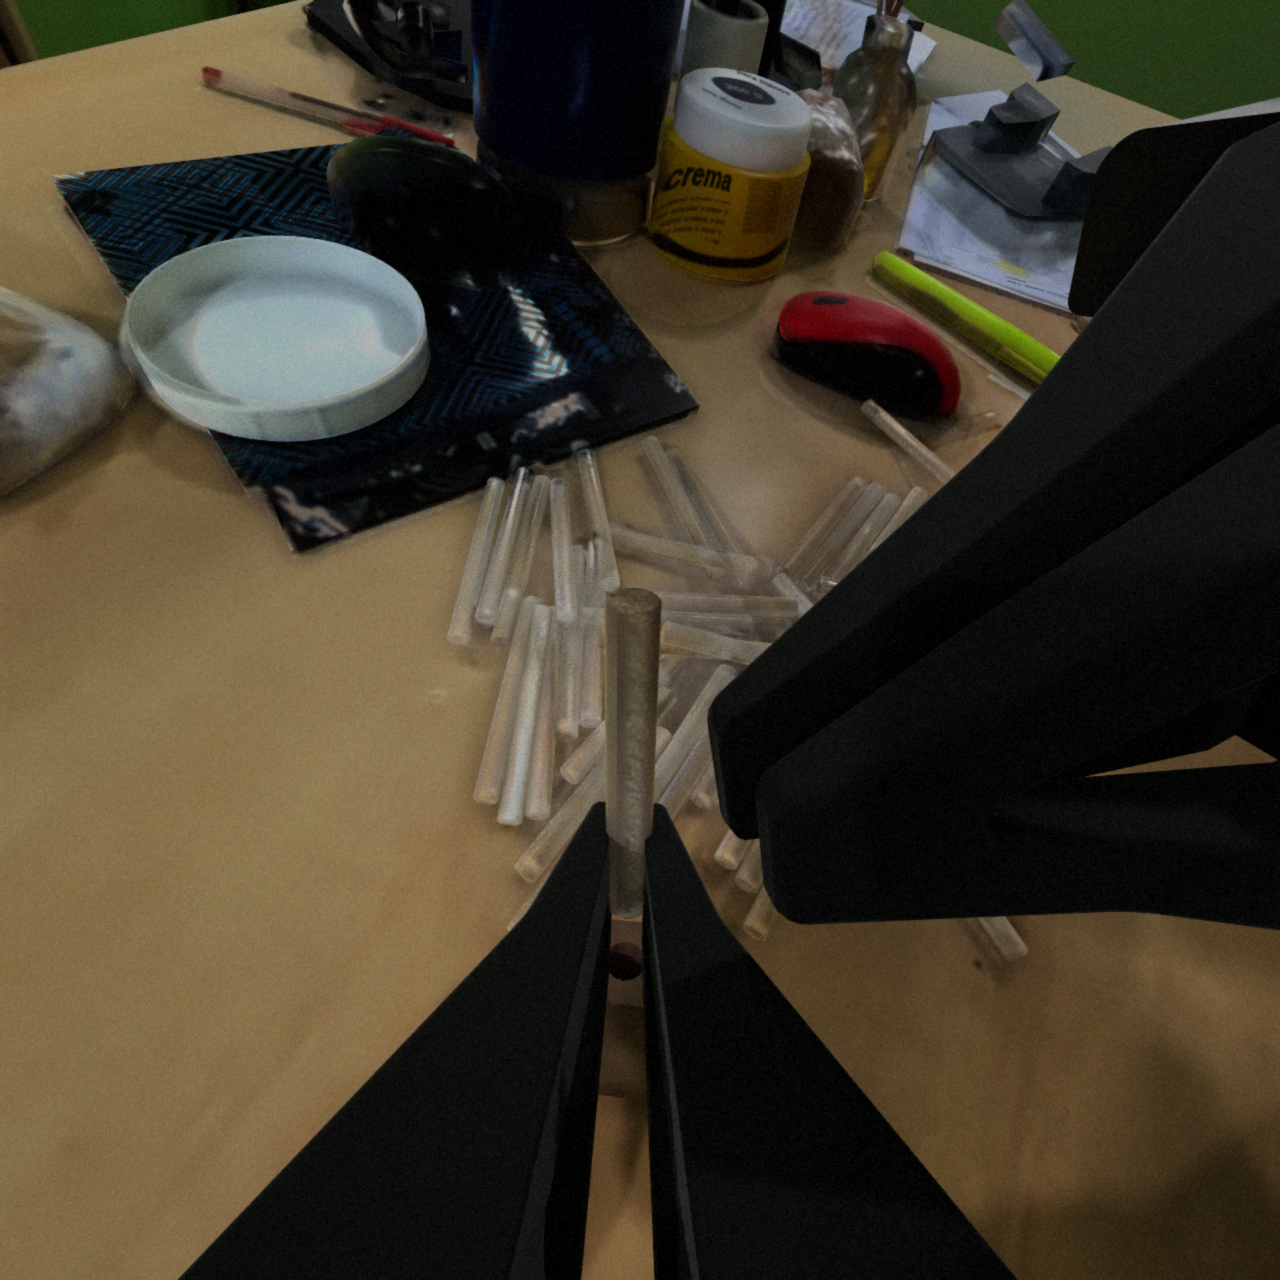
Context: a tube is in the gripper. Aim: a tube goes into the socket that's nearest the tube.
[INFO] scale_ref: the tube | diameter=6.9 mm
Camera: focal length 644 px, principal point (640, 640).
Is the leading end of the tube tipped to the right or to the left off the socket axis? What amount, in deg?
Right, 0.7 degrees

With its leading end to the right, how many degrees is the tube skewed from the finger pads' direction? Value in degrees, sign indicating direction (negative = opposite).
-0.3

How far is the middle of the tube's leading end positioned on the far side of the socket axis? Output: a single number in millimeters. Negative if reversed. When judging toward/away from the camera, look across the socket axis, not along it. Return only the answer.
-6

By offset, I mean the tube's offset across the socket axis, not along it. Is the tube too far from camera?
No

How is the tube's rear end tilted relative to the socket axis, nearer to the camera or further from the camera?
Further

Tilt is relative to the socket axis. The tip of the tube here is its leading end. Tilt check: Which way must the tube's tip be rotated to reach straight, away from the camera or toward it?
The tip must be rotated 3.6° away from the camera.
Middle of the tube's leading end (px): (628, 902)
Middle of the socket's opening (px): (625, 960)
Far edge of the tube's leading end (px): (628, 884)
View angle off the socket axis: 30.5 degrees
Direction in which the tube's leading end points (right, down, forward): [-0.02, 0.87, 0.49]
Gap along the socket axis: 26 mm
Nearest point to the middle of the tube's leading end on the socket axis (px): (628, 870)
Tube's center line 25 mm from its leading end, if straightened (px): (632, 790)
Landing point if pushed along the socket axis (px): (624, 992)
